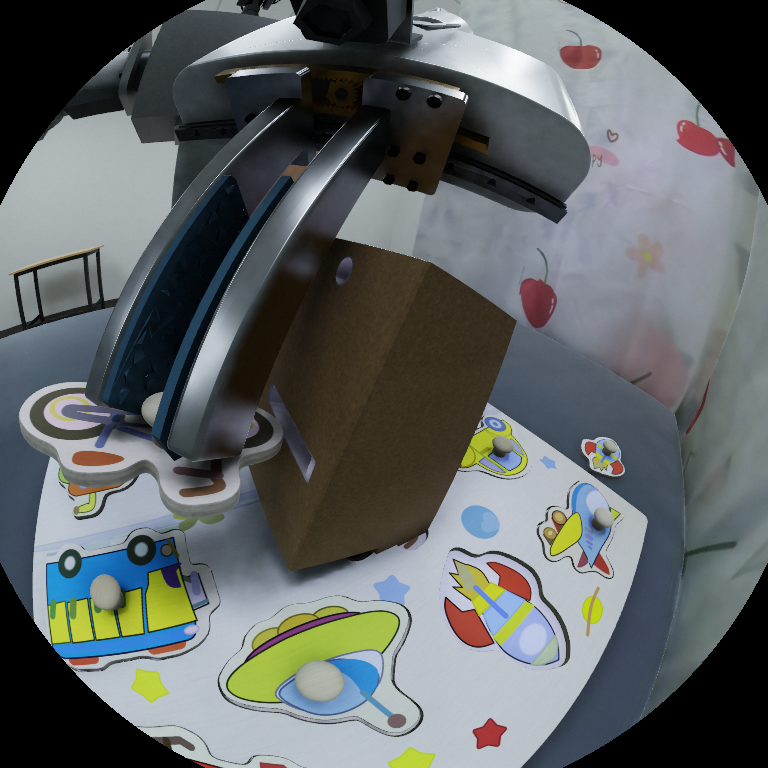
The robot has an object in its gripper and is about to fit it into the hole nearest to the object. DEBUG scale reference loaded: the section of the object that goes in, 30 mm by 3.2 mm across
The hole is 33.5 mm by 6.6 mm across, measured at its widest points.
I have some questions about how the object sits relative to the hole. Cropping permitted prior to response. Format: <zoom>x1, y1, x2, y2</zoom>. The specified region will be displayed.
<zoom>0, 260, 430, 690</zoom>
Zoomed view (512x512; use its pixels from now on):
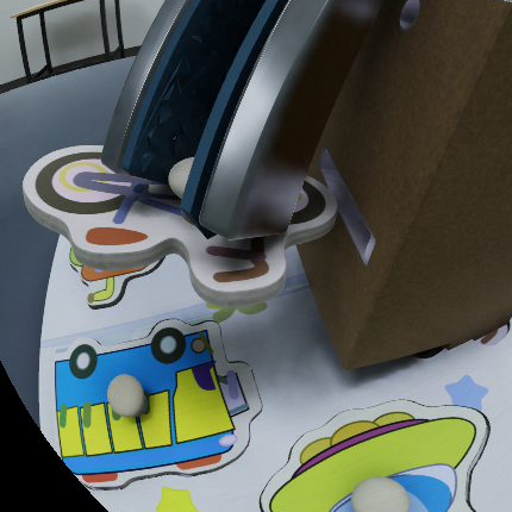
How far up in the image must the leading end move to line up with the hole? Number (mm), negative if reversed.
1
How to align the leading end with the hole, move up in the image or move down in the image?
Up
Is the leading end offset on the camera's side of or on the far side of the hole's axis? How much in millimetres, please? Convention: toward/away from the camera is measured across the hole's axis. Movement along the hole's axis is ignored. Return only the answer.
Far side, 1 mm
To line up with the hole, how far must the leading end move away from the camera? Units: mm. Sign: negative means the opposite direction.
-1
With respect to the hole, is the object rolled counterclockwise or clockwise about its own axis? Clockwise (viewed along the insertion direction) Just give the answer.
Counterclockwise
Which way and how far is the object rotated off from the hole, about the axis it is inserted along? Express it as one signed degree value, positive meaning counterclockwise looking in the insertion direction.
+9°
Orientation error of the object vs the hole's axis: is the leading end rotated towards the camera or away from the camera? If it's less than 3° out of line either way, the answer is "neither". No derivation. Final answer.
neither
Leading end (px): [333, 201]
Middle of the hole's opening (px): [340, 196]
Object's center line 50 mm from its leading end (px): [116, 182]
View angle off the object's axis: 69°
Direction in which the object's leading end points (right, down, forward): [0.75, 0.11, 0.65]
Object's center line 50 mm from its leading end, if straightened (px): [115, 184]
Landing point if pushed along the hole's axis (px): [338, 201]
